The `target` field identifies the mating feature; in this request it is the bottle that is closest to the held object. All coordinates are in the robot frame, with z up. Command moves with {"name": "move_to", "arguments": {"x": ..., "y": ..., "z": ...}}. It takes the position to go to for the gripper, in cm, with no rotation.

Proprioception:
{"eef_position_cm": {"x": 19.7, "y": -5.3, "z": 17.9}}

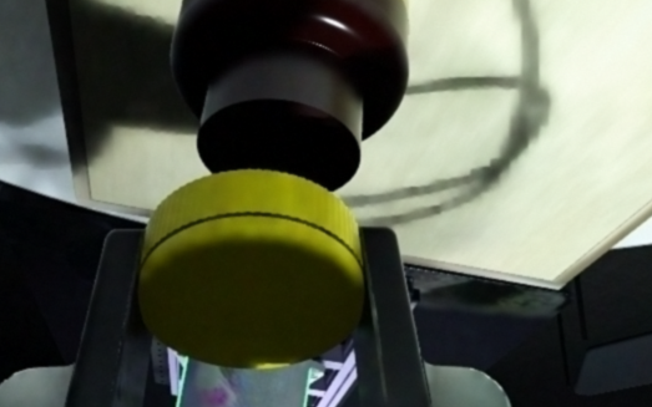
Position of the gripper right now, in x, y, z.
{"x": 19.7, "y": -5.3, "z": 17.9}
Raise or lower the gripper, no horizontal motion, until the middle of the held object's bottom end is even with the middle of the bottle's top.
{"name": "move_to", "arguments": {"x": 19.7, "y": -5.3, "z": 16.1}}
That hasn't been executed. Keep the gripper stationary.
{"name": "move_to", "arguments": {"x": 19.7, "y": -5.3, "z": 17.9}}
